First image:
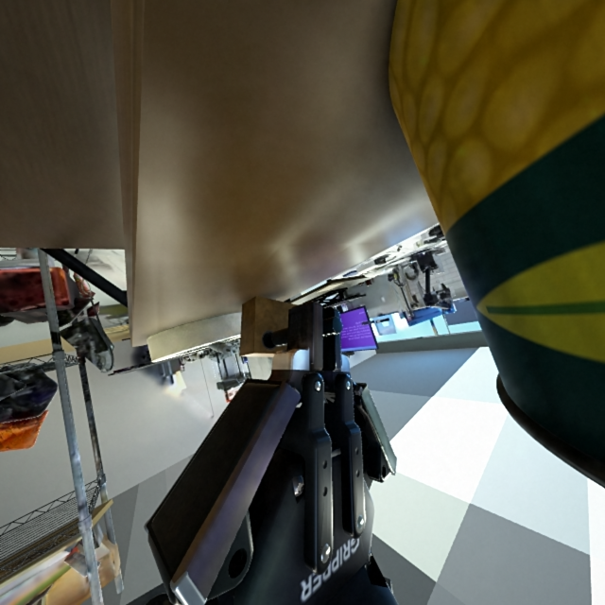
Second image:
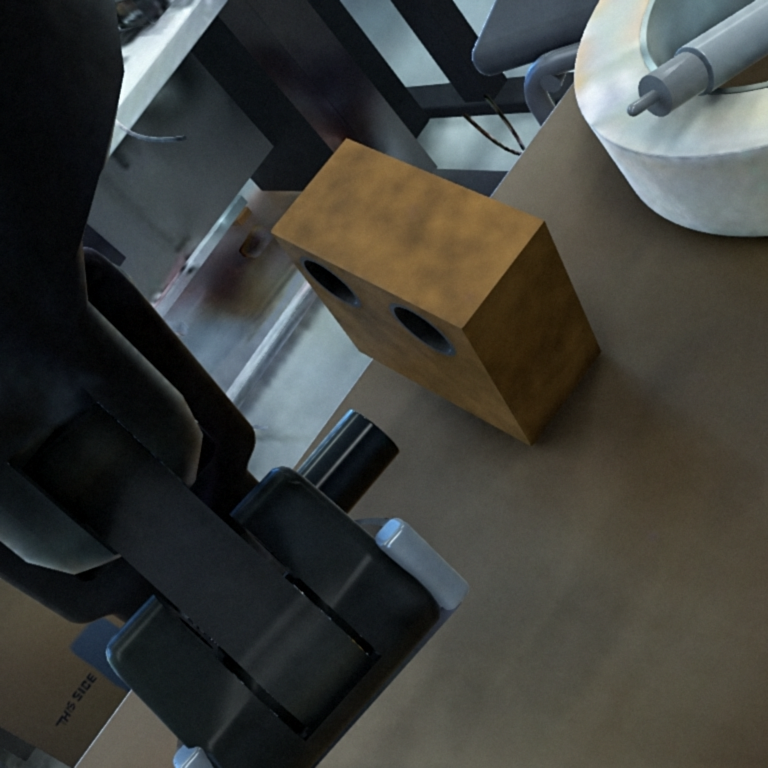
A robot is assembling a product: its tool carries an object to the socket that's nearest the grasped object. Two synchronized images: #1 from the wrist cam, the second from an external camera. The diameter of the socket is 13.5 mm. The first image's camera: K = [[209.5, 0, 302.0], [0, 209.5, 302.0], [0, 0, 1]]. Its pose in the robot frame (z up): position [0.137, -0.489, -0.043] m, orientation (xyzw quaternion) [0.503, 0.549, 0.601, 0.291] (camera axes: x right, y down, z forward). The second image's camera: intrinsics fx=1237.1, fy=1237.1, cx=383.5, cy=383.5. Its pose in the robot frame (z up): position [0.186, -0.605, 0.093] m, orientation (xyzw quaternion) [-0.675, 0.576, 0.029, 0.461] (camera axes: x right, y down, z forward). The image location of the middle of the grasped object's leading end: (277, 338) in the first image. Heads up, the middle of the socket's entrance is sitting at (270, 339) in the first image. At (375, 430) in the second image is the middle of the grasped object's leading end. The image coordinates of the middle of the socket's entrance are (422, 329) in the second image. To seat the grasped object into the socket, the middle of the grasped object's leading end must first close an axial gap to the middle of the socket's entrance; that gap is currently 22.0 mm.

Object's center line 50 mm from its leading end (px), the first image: (331, 326)
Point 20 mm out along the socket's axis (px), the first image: (284, 336)
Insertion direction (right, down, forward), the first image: [-0.65, 0.27, 0.71]
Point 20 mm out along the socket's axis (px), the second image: (359, 411)
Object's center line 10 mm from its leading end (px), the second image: (339, 472)
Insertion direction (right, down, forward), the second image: [0.60, -0.78, 0.20]
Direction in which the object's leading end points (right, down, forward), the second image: [0.64, -0.75, 0.18]
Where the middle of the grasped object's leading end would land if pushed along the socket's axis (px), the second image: (446, 337)
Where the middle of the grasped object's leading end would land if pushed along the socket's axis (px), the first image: (262, 342)
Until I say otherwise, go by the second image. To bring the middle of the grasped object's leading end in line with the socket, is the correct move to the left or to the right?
Left
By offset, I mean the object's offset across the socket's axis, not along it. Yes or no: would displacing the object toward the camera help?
No
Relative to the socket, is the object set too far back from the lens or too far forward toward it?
Too far forward toward the lens, 6.2 mm.
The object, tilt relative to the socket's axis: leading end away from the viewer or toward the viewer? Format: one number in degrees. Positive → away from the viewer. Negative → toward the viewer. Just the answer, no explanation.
-1
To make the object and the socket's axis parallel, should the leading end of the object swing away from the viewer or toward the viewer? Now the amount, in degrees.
Away, 1 degree
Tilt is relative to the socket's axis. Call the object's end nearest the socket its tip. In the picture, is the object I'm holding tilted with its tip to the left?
No
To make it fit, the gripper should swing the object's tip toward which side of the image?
Left
